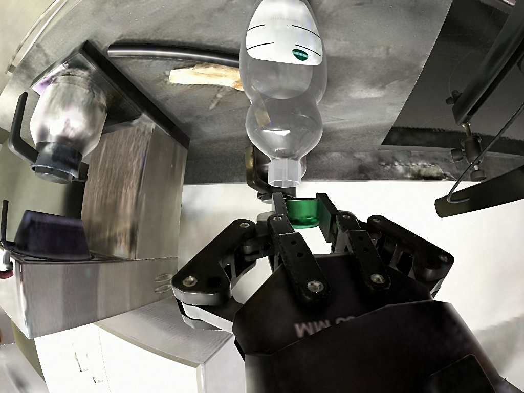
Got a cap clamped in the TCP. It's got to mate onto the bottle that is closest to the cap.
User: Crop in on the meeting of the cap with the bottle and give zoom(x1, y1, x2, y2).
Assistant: zoom(250, 160, 350, 260)
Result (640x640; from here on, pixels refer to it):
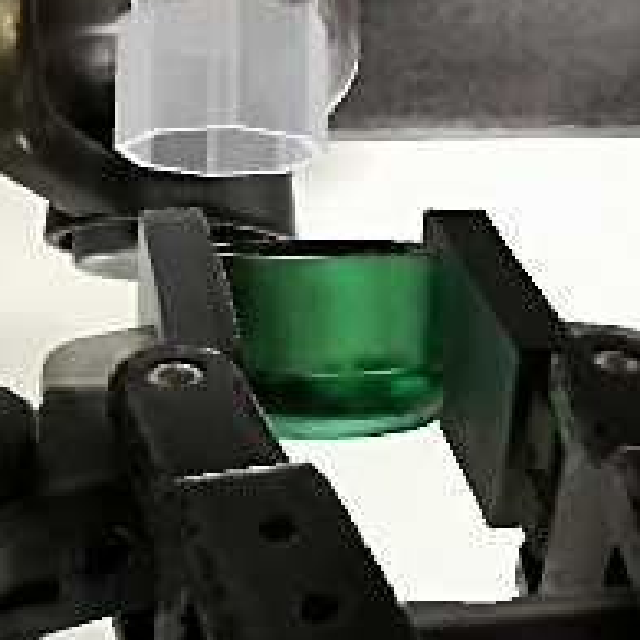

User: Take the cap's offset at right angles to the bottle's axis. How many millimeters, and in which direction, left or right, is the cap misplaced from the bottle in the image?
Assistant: 11.5 mm, right

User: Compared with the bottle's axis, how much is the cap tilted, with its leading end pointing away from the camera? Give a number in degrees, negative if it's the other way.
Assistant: -14

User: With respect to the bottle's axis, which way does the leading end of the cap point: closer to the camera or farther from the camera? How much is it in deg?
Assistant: closer, 14°

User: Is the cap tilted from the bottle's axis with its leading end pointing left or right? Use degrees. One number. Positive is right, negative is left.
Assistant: -1

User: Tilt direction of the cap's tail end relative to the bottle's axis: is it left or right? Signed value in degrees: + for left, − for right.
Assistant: -1

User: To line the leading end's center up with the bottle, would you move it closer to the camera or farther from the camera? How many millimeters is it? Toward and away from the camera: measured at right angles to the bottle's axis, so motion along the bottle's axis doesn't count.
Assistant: farther, 0.1 mm
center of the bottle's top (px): [221, 152]
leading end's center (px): [318, 246]
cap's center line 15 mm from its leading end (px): [319, 374]
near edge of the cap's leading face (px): [324, 256]
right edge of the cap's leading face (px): [449, 245]
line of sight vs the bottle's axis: 76°
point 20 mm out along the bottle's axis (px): [218, 321]

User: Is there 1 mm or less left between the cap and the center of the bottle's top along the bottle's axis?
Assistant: no
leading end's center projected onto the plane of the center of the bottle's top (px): [318, 153]
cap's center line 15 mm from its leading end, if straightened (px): [317, 375]
